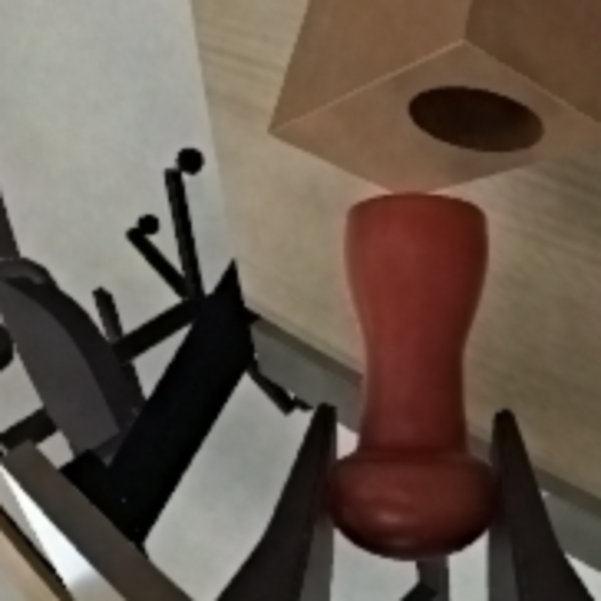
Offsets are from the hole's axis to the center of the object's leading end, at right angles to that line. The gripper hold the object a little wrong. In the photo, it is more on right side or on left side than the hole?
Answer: Left side
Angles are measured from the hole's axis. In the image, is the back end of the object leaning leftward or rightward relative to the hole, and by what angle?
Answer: Rightward, 11°
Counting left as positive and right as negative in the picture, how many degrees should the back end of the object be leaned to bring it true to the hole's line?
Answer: 11°
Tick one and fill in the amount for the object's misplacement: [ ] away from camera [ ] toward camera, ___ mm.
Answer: Toward camera, 3.5 mm
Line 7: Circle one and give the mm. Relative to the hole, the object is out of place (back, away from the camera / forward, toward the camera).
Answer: Forward, toward the camera, 3.5 mm
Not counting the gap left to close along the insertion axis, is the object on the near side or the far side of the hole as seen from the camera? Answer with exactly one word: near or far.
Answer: near
